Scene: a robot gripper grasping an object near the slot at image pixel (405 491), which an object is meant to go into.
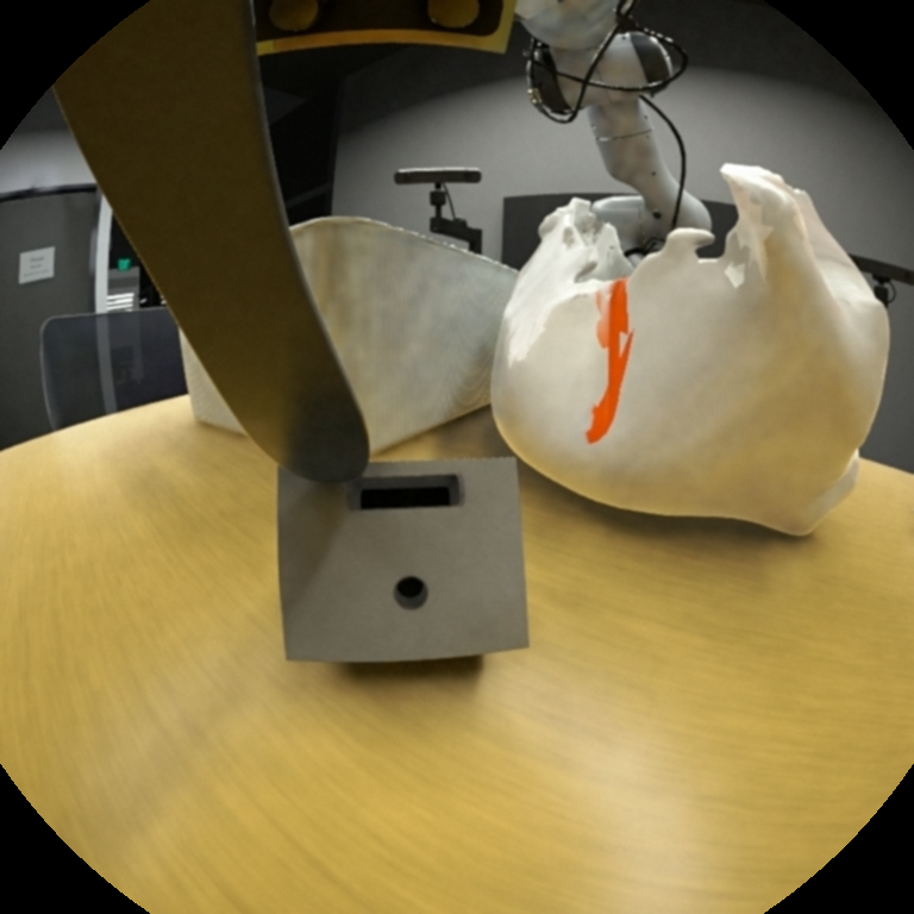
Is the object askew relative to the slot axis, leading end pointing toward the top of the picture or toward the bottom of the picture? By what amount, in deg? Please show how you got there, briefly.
Leading end at (334, 479)
50 mm back along its center line: (254, 339)
If it were straight, that would be at (248, 389)
The difference has a component of 52.7 px toward the top of the picture
At about 8.99 px/mm, that's 52.7 / 8.99 = 5.9 mm
Its back end leans asin(5.9 / 50) = 7° that way, so its leading end points toward the bottom of the picture
Answer: down, 7 deg

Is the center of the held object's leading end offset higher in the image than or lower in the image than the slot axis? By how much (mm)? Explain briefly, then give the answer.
Leading end at (334, 479), slot at (405, 491)
Gap along the axis ≈ 1.3 mm
Pushed straight in, it lands at (335, 480)
Its miss has a component of 9.0 px toward the top of the picture
Scale that way ≈ 4.42 px/mm
Offset = 9.0 / 4.42 = 2.0 mm
Answer: higher, 2.0 mm

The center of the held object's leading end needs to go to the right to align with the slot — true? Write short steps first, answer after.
Leading end at (334, 479), slot at (405, 491)
Gap along the axis ≈ 1.3 mm
Pushed straight in, it lands at (335, 480)
Its miss has a component of 70.6 px to the left
Scale that way ≈ 4.42 px/mm
Offset = 70.6 / 4.42 = 16.0 mm
Answer: yes
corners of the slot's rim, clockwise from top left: (351, 477), (458, 474), (460, 505), (351, 509)
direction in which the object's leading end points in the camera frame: [-0.12, 0.34, 0.93]
